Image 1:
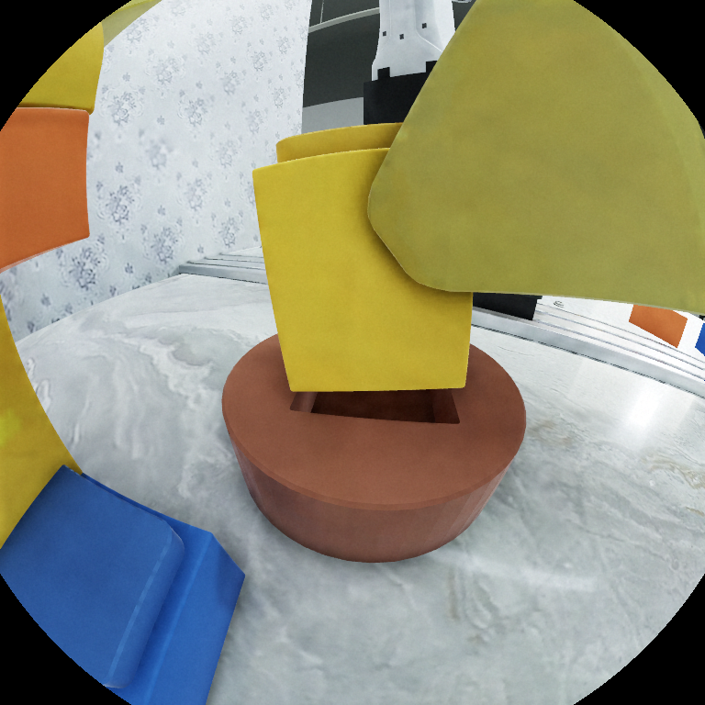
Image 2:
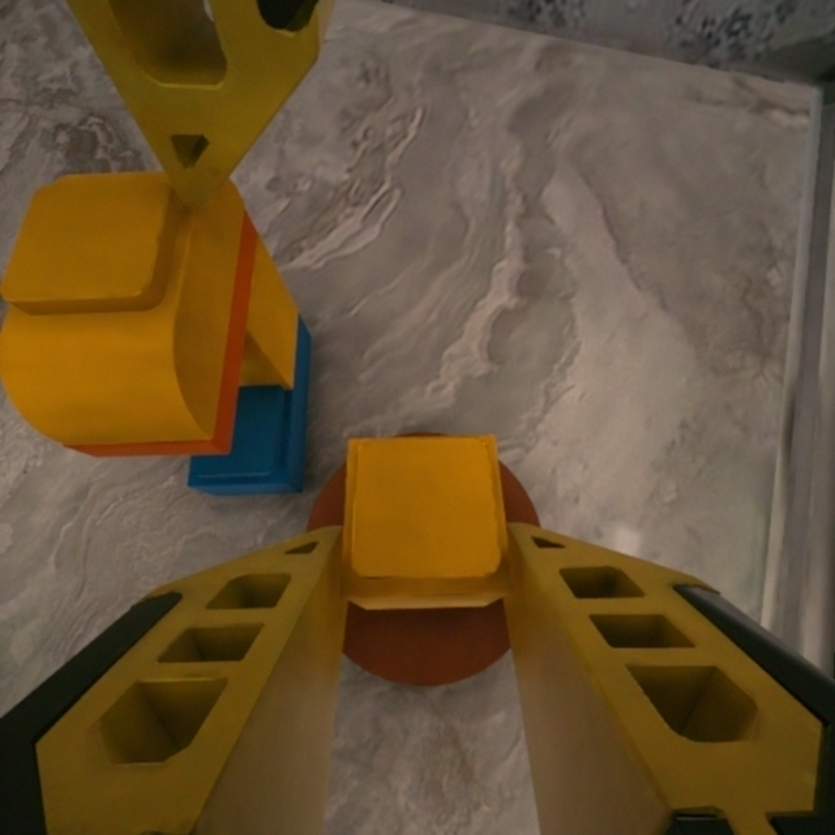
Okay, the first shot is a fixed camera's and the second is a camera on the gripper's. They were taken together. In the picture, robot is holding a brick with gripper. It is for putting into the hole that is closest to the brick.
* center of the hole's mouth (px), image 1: (377, 372)
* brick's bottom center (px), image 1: (378, 350)
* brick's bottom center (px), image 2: (423, 545)
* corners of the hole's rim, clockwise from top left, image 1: (322, 337), (436, 346), (460, 424), (288, 410)
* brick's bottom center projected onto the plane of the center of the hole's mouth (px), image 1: (377, 371)
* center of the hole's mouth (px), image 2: (423, 547)
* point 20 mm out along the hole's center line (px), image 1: (384, 287)
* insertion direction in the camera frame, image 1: [-0.03, 0.88, 0.47]
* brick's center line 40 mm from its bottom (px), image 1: (363, 160)

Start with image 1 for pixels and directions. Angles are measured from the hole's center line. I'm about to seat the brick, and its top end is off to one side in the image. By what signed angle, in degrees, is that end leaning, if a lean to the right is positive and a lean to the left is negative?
-7°

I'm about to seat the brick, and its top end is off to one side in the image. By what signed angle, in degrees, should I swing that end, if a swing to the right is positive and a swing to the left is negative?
7°
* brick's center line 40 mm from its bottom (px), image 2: (424, 506)
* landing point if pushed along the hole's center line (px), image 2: (423, 546)
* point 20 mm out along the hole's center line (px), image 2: (422, 543)
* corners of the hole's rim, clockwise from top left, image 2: (367, 493), (475, 488), (484, 606), (366, 610)
